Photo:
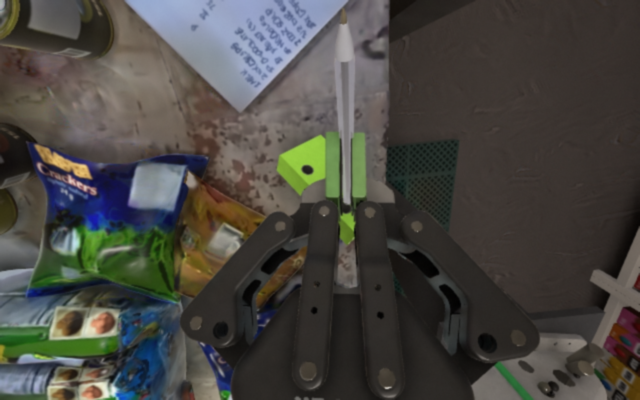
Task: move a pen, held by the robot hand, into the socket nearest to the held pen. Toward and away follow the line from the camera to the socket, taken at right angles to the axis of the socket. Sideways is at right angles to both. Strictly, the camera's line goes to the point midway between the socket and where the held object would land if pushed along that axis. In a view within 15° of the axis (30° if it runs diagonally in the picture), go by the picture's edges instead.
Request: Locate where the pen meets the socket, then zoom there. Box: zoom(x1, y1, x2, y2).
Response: zoom(310, 180, 410, 280)
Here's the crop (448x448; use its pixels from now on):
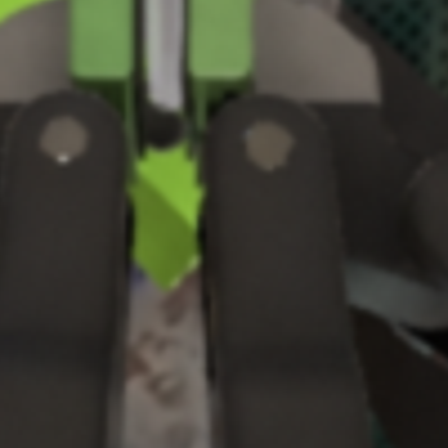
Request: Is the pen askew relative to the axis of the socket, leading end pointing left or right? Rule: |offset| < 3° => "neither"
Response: Right
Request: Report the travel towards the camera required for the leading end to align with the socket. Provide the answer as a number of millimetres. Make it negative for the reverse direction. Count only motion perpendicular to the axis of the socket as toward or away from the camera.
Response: +6.4
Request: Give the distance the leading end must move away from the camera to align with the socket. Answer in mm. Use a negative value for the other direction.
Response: -6.4
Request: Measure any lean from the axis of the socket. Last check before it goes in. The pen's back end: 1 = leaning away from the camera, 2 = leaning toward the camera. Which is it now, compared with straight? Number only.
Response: 2
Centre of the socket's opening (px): (157, 125)
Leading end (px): (170, 93)
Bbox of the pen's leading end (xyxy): [147, 72, 193, 114]
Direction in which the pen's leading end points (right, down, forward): [0.11, 0.40, 0.91]
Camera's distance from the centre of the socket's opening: 20.2 cm
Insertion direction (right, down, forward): [-0.25, 0.53, 0.81]
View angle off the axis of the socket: 37°
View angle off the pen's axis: 23°
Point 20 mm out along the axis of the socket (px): (199, 59)
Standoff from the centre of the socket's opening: 1.3 mm
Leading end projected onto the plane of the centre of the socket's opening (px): (168, 97)
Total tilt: 23°
